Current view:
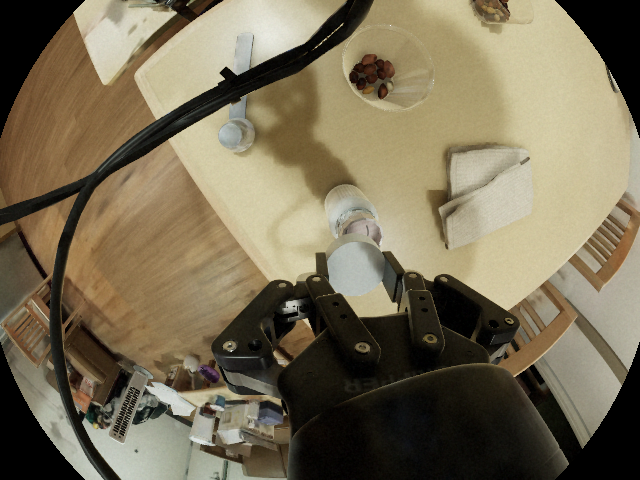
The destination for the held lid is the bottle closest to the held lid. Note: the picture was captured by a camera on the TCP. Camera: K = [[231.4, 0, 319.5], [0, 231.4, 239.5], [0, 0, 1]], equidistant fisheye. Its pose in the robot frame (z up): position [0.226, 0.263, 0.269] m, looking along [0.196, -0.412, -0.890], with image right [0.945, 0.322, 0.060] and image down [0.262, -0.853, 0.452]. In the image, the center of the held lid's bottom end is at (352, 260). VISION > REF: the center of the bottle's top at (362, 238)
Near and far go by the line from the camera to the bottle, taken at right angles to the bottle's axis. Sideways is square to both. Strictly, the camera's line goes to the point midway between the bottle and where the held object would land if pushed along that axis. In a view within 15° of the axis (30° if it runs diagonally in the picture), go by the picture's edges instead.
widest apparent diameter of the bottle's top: 44 px
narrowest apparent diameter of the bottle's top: 38 px
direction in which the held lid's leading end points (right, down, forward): [-0.02, -0.35, 0.94]
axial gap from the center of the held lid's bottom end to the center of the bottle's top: 26.0 mm
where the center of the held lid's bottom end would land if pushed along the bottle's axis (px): (347, 244)
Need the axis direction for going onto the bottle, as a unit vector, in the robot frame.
[0.00, 0.00, -1.00]
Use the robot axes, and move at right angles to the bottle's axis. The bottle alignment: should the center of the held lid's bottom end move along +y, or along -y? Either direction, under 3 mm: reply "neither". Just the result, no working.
+y
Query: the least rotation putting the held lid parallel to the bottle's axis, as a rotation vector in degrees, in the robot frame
[6, 4, 0]
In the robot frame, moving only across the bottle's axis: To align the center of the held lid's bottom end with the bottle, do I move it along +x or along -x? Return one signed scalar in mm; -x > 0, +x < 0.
-11.0
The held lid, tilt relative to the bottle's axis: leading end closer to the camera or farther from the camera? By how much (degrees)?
7 degrees farther
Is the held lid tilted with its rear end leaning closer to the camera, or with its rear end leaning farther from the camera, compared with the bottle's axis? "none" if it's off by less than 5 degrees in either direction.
closer
